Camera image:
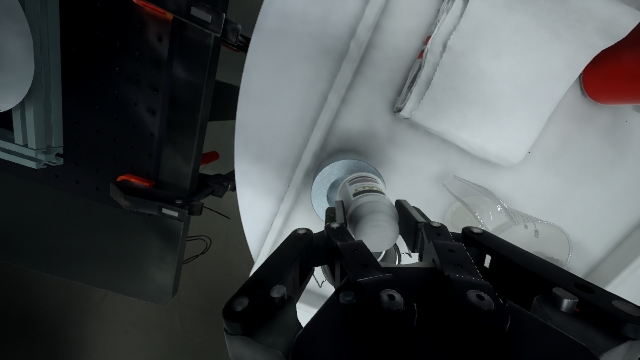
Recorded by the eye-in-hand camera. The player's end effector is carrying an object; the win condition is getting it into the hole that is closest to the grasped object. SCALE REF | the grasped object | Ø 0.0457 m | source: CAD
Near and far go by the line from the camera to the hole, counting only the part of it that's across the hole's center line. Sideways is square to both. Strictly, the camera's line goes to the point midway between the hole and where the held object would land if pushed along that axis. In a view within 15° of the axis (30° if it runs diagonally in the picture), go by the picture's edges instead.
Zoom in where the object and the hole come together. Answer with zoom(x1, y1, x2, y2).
zoom(290, 120, 440, 270)
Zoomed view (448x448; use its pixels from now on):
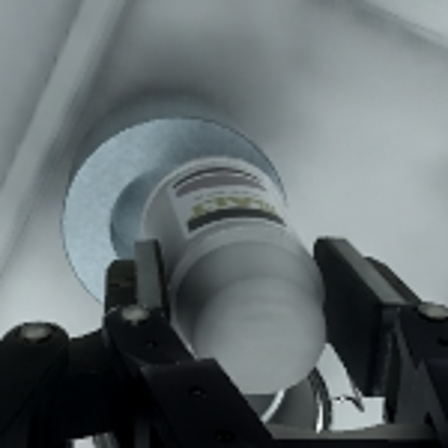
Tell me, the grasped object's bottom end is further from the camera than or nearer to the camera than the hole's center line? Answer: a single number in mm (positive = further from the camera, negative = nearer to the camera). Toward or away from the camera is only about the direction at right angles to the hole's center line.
-6.8
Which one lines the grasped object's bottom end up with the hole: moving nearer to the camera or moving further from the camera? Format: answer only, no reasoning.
further
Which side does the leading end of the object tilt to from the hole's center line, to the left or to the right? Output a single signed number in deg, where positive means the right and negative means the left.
+0.3
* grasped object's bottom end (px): [212, 224]
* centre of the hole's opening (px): [174, 227]
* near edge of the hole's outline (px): [153, 168]
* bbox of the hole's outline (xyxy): [109, 165, 239, 286]
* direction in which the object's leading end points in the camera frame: [0.03, -0.30, 0.95]
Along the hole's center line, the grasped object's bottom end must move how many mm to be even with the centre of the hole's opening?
Can't tell exactly at this size: probably 12 to 36 mm. A closer look would settle it.
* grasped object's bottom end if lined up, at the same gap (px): [181, 255]
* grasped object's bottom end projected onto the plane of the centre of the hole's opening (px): [201, 199]
